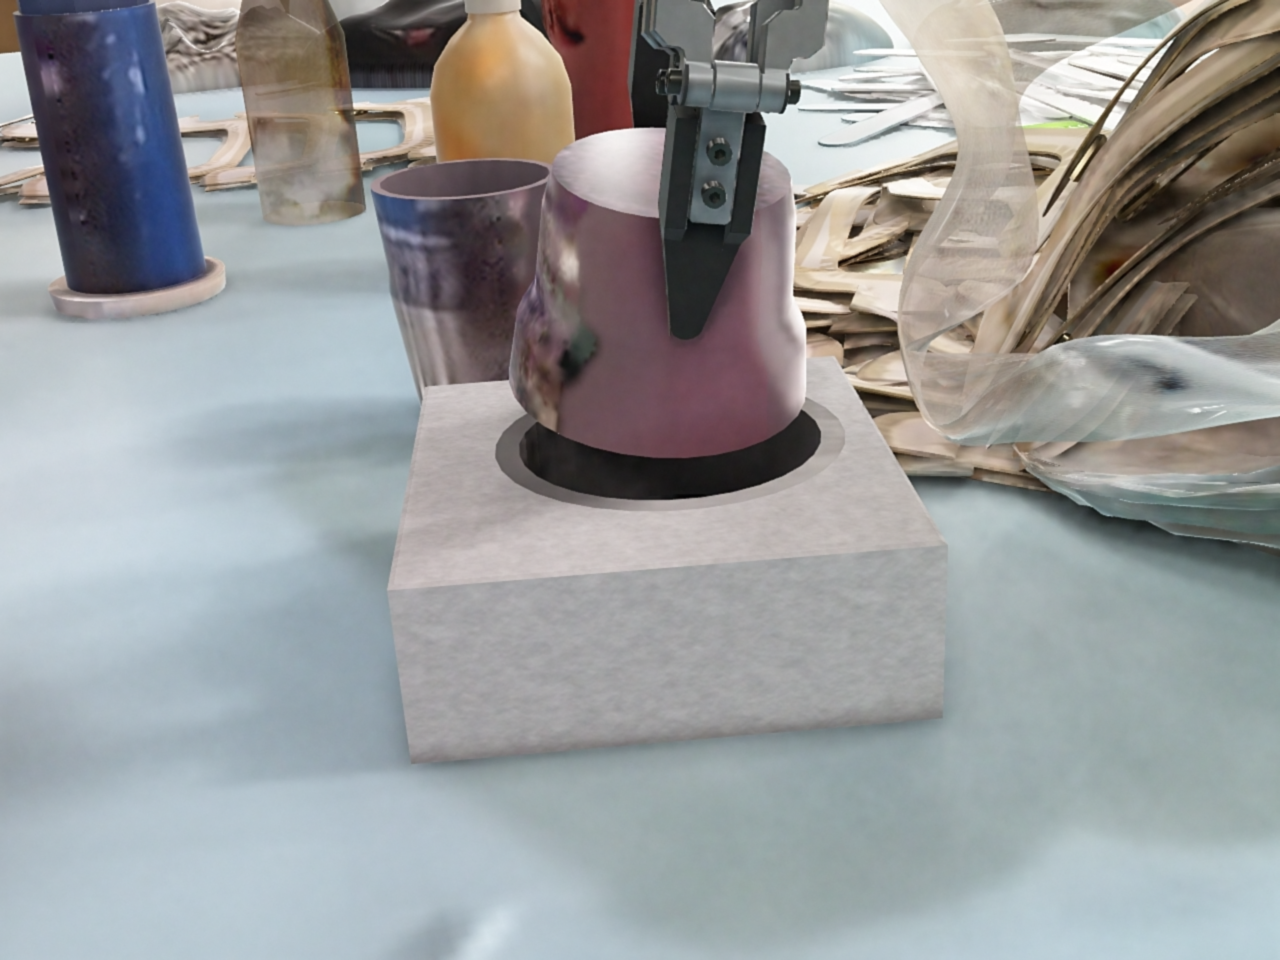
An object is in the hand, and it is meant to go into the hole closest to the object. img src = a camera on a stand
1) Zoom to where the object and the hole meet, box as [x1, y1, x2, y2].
[400, 60, 920, 580]
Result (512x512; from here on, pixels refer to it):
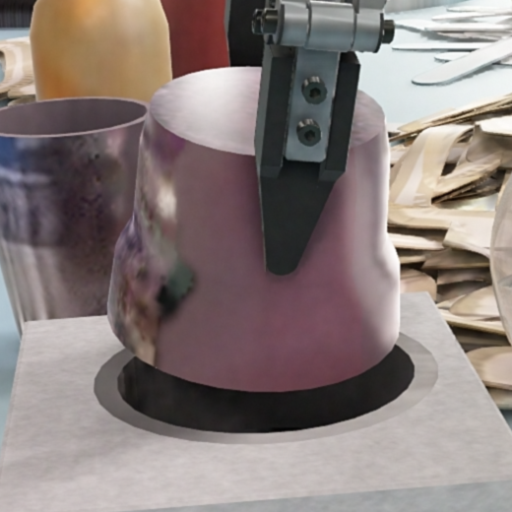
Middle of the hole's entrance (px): (265, 372)
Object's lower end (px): (253, 312)
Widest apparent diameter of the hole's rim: 298 px
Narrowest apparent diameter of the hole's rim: 111 px
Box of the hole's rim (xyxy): [117, 321, 414, 433]
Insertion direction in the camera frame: [0.05, 0.92, 0.40]
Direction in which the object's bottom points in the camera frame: [-0.05, 0.83, 0.55]
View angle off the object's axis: 60°

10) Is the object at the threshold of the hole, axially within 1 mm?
No
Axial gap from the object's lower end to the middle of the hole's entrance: 17.1 mm
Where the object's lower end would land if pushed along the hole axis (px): (256, 368)
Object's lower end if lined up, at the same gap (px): (262, 315)

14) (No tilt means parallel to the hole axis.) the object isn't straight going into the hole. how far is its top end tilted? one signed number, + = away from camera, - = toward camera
-10°

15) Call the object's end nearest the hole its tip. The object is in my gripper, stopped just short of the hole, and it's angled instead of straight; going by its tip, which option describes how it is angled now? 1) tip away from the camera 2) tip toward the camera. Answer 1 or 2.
1

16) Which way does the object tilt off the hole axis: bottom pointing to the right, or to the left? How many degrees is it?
6° left

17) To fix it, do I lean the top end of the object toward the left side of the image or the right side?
Left side

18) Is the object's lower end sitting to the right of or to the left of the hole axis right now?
Left

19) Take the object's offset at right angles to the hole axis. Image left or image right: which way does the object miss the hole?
Image left

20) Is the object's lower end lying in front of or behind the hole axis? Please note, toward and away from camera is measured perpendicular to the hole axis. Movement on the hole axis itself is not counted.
Behind
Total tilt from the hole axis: 12°
